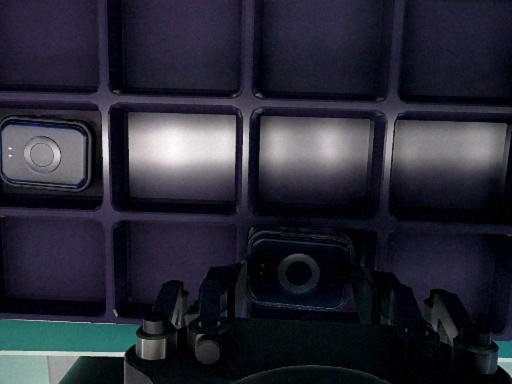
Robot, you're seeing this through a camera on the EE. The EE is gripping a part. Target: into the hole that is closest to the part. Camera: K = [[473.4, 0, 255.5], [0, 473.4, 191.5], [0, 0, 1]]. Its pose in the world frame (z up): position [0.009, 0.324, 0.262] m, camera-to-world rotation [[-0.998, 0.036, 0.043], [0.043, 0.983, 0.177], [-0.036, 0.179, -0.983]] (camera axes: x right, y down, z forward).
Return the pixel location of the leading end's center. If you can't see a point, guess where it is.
[297, 265]
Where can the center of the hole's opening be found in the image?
[310, 278]
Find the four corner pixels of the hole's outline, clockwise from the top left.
[247, 224], [378, 228], [371, 330], [245, 324]
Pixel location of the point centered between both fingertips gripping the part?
[298, 268]
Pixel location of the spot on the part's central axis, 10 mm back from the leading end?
[298, 273]
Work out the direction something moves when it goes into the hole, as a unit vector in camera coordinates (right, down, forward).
[0.04, -0.18, 0.98]
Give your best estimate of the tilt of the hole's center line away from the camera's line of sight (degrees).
21
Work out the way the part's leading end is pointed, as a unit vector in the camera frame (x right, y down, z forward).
[0.05, -0.22, 0.97]
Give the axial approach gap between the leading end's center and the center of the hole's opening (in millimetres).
15.0
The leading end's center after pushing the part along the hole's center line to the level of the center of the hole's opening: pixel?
[296, 255]
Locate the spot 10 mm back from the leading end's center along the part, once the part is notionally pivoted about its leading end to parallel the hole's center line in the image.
[298, 272]
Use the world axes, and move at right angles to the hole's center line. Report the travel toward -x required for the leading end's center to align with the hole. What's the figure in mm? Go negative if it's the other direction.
7.1
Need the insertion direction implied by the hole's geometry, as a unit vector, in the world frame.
[0.00, 0.00, -1.00]
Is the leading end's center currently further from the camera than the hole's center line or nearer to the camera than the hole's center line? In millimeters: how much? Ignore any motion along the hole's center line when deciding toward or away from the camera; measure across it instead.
13.4 mm nearer
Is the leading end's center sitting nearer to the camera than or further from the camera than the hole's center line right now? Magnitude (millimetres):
13.4 mm nearer
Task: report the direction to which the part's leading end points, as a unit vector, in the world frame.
[-0.02, -0.04, -1.00]
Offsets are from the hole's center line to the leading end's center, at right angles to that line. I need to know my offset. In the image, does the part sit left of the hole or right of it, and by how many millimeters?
Left of it, 5.1 mm
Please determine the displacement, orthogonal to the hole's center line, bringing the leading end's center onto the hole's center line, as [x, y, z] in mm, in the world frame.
[-7.1, 12.5, 0.0]
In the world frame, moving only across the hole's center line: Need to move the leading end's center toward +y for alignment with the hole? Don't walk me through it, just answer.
Yes
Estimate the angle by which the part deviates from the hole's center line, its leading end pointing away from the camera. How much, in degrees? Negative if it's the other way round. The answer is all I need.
-2
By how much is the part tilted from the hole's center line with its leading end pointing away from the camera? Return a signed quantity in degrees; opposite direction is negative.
-2
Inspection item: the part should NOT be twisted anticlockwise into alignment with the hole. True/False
False
